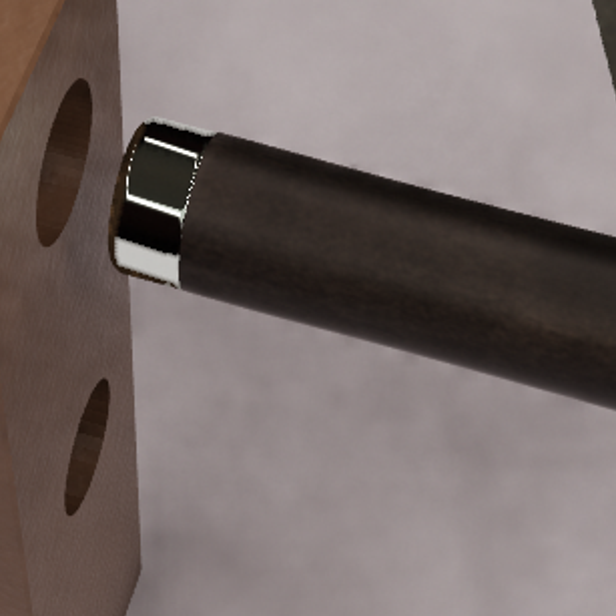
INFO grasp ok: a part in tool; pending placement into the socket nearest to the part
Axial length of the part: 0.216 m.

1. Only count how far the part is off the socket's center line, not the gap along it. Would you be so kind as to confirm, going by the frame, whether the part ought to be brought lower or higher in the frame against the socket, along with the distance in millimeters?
Higher, 1.7 mm
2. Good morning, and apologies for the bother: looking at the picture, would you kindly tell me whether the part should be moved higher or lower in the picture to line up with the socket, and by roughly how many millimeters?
Higher, by 1.7 mm
